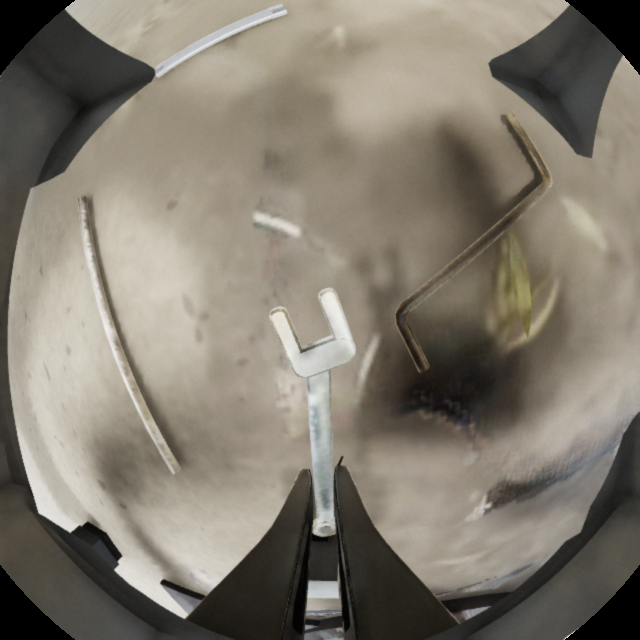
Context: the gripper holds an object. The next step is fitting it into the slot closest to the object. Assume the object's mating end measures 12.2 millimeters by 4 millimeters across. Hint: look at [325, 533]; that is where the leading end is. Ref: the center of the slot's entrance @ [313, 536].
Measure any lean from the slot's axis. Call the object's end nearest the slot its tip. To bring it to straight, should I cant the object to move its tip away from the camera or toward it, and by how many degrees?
Tip away from the camera, 3°

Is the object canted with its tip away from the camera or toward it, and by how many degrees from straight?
Tip toward the camera, 3°

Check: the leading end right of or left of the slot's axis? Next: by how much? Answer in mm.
5.8 mm right

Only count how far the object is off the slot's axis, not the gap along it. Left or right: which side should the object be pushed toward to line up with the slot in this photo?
left

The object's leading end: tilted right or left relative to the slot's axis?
Left

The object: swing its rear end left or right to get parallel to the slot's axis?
Left

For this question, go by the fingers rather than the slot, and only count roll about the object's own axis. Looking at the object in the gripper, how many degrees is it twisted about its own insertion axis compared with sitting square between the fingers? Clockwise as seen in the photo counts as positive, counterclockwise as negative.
-8°

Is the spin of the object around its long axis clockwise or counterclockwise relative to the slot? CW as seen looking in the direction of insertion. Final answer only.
Counterclockwise
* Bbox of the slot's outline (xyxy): [299, 531, 328, 541]
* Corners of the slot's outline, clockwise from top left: [300, 531], [328, 532], [328, 541], [299, 540]
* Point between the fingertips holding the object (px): [323, 476]
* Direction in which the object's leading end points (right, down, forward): [0.04, 0.96, 0.26]
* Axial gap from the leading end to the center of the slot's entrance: 3.7 mm
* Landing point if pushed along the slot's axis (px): [326, 536]
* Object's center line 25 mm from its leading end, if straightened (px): [322, 505]
